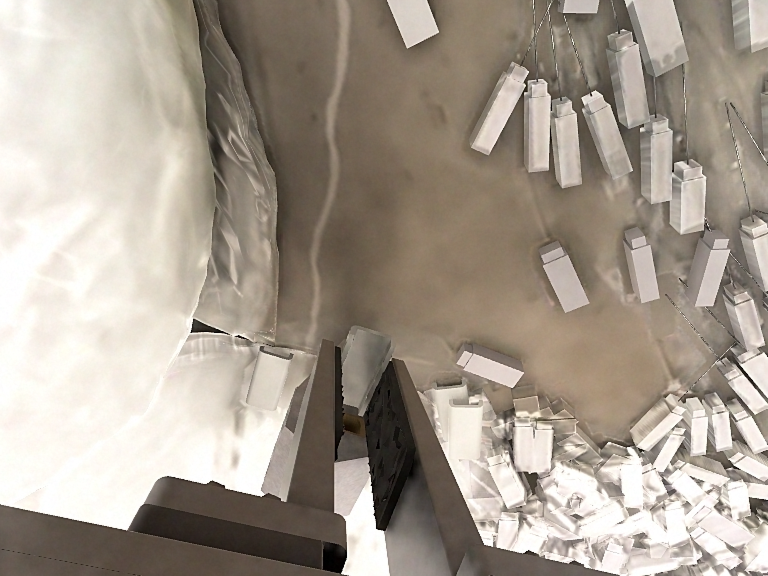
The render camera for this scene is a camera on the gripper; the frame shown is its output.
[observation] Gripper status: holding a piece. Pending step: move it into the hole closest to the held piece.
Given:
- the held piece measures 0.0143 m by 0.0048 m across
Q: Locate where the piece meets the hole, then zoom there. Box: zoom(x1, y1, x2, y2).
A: zoom(260, 290, 420, 450)
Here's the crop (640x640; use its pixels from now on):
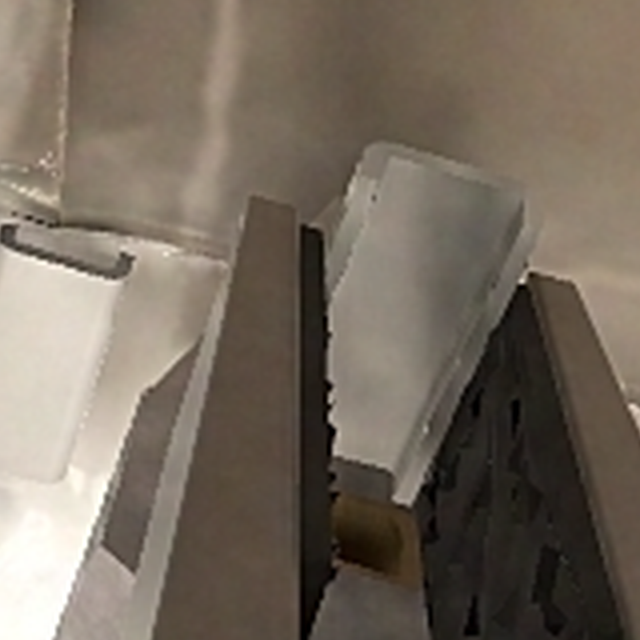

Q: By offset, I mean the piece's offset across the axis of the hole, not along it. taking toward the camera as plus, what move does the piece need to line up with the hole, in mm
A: +4.0 mm

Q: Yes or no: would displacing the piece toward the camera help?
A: Yes
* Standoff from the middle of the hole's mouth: 2.8 mm
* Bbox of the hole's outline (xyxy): [206, 468, 402, 577]

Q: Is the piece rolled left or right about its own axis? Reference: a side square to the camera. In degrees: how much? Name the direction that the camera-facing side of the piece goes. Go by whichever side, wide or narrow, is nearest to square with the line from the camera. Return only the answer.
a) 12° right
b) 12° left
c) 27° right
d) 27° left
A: a

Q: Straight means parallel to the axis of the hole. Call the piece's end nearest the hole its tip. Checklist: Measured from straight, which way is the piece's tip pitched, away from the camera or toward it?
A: The tip is pitched 2° away from the camera.
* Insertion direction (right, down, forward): [-0.34, 0.79, 0.51]
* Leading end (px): (330, 461)
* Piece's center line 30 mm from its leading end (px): (447, 196)
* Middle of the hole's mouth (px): (308, 518)
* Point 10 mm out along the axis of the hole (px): (346, 433)
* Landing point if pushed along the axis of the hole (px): (320, 485)
